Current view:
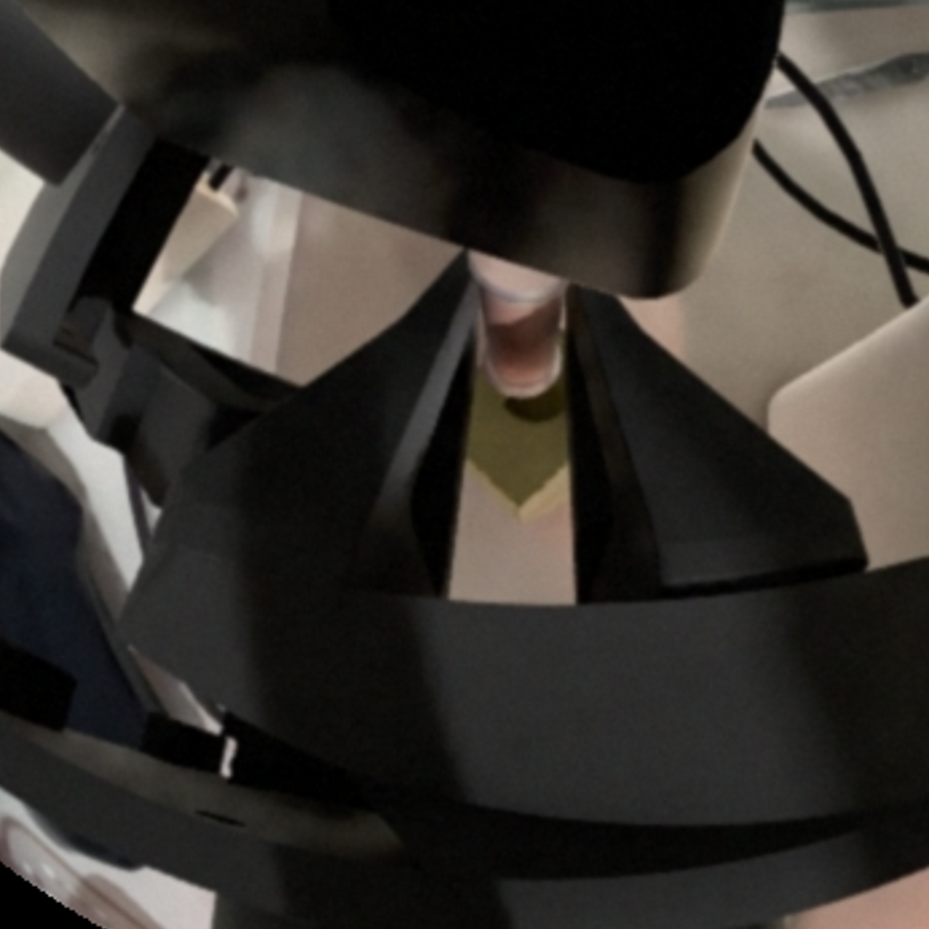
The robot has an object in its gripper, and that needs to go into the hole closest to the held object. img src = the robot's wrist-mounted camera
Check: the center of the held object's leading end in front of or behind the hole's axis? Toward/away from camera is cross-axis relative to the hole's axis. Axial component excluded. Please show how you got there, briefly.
Leading end at (521, 361), hole at (535, 387)
Gap along the axis ≈ 27.3 mm
Pushed straight in, it lands at (522, 396)
Its miss has a component of 8.8 px toward the viewer
Scale that way ≈ 3.39 px/mm
Offset = 8.8 / 3.39 = 2.6 mm
Answer: In front
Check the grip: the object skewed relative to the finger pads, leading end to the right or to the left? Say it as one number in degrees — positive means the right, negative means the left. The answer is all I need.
0
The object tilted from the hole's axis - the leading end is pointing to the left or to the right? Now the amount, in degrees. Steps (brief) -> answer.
Leading end at (521, 361)
30 mm back along its center line: (522, 307)
If it were straight, that would be at (520, 307)
The difference has a component of 2.3 px to the right
At about 5.23 px/mm, that's 2.3 / 5.23 = 0.4 mm
Its rear end leans asin(0.4 / 30) = 1° that way, so its leading end points to the left
Answer: 1° left
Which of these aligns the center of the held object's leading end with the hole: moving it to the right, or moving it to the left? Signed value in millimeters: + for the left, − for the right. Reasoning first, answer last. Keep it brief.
Leading end at (521, 361), hole at (535, 387)
Gap along the axis ≈ 27.3 mm
Pushed straight in, it lands at (522, 396)
Its miss has a component of 13.0 px to the left
Scale that way ≈ 3.65 px/mm
Offset = 13.0 / 3.65 = 3.6 mm
Answer: -3.6
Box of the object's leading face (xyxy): [482, 327, 560, 398]
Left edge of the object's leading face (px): (482, 361)
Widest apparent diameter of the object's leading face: 78 px
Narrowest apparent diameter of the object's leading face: 71 px
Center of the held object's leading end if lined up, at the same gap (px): (536, 351)
